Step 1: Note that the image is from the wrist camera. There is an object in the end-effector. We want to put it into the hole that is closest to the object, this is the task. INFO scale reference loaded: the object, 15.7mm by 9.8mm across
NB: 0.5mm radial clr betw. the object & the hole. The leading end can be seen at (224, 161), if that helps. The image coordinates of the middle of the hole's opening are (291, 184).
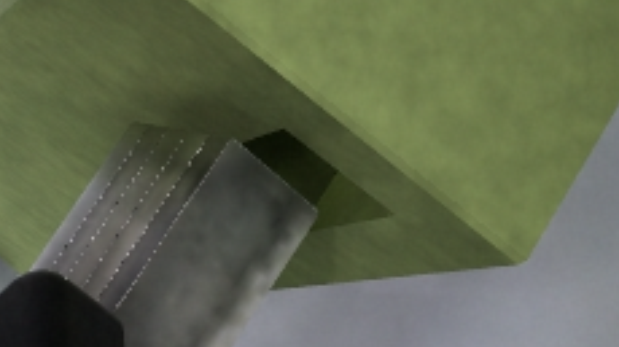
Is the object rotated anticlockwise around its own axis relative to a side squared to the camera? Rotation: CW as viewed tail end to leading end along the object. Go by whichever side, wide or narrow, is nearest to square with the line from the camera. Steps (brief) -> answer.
Across its leading end, its midline runs from (182, 125) to (264, 197)
Square to the camera, that would run from (172, 127) to (276, 196)
So it's rolled about 30° clockwise
=> No
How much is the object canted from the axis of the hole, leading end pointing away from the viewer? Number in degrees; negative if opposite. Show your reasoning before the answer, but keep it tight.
If it were straight, the object would be seen about 70° from end-on
It's seen about 76° from end-on
Its tail end leans 76 - 70 = 6° away from the viewer, so its leading end points toward the viewer
=> -6
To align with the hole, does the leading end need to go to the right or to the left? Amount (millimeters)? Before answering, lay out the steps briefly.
Leading end at (224, 161), hole at (291, 184)
Gap along the axis ≈ 1.6 mm
Pushed straight in, it lands at (234, 145)
Its miss has a component of 69.0 px to the left
Scale that way ≈ 12.78 px/mm
Offset = 69.0 / 12.78 = 5.4 mm
=> Right, 5.4 mm
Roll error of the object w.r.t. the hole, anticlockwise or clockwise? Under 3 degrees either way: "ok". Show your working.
Across its leading end, its midline runs from (182, 125) to (264, 197)
Matched to the hole, that would run from (175, 125) to (272, 197)
So it's rolled about 15° clockwise
=> Clockwise
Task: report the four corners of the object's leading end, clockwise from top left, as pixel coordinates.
(133, 118), (237, 132), (323, 209), (212, 186)
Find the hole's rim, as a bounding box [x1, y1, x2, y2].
[199, 127, 396, 233]
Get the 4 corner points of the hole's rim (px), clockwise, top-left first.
(199, 157), (285, 127), (396, 215), (296, 233)
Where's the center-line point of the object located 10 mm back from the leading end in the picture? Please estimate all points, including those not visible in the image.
(154, 264)
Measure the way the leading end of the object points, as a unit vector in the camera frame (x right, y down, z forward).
[0.57, -0.80, 0.17]
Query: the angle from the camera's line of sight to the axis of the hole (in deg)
70 degrees
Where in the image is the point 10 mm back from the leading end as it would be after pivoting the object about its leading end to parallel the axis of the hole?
(155, 262)
